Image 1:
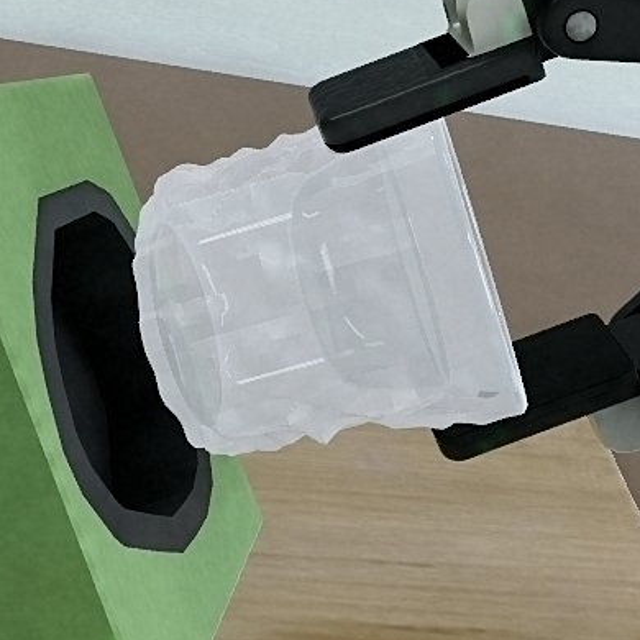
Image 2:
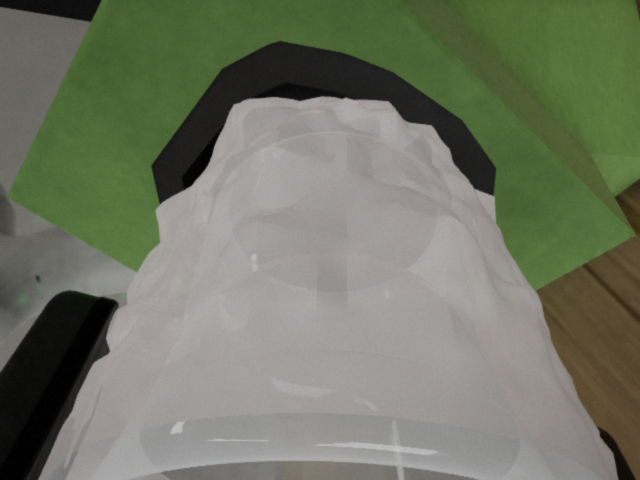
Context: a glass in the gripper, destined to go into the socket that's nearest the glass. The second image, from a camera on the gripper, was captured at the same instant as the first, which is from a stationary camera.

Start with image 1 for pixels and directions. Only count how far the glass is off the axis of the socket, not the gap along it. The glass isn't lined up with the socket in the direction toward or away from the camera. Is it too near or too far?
Too far
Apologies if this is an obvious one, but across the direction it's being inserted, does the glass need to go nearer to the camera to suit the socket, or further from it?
nearer
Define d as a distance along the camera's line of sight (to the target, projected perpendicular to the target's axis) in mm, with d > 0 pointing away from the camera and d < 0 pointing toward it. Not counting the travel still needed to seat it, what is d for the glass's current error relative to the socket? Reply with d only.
7.8
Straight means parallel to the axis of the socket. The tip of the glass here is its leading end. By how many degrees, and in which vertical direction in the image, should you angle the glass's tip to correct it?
5° down
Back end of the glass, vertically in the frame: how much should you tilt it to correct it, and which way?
5°, up
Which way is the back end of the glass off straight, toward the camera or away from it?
Away from the camera, by 2°.
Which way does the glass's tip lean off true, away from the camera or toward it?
Toward
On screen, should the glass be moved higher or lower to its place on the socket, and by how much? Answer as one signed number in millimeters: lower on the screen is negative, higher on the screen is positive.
-4.5 mm
